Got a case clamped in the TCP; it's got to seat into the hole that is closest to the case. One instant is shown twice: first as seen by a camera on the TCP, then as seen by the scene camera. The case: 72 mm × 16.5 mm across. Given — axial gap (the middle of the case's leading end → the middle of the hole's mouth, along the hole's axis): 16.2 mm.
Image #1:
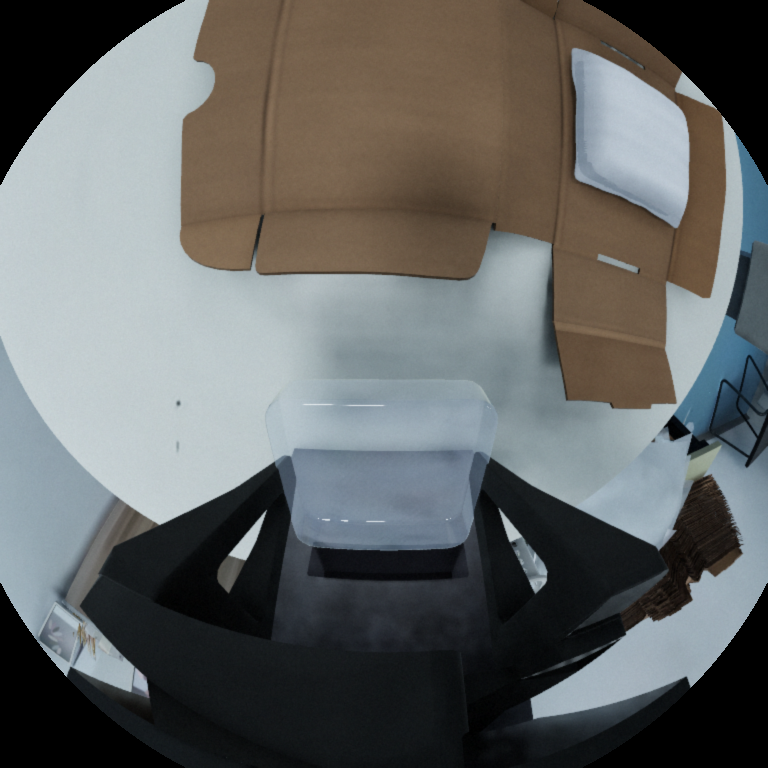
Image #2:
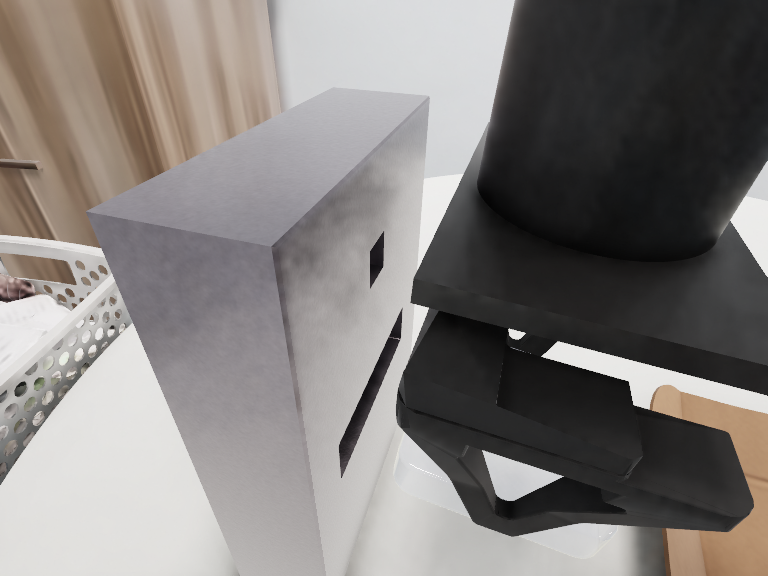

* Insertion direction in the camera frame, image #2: [-0.95, -0.19, 0.24]
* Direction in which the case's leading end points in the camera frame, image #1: [0.00, 0.91, 0.41]
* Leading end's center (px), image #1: x=382, y=536
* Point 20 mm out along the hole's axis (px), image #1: x=388, y=542
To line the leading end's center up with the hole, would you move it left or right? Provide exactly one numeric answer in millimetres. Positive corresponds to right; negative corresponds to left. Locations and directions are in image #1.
3
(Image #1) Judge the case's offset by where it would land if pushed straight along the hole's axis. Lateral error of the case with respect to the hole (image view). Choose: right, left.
Left
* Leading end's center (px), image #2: x=416, y=395
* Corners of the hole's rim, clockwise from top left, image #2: x=402, y=305, x=401, y=338, x=341, y=479, x=338, y=445
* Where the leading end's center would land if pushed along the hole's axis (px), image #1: x=382, y=552
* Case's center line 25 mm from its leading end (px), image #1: x=381, y=498
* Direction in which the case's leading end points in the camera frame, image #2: [-0.94, -0.28, 0.18]
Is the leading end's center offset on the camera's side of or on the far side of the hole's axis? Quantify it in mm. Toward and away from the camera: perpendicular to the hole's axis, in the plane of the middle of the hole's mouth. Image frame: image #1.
6 mm to the far side
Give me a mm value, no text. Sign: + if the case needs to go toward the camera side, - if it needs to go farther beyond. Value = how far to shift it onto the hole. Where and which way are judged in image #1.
6
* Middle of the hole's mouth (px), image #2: x=376, y=381
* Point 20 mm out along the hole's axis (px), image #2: x=425, y=393
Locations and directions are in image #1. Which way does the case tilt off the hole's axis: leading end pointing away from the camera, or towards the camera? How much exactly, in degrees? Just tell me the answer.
6° towards
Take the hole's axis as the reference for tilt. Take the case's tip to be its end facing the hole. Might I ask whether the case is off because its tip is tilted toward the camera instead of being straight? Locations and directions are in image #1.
Yes
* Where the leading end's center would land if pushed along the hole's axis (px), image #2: x=378, y=385
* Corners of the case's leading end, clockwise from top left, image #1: x=313, y=519, x=451, y=520, x=457, y=548, x=306, y=547
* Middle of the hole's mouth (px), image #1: x=388, y=562
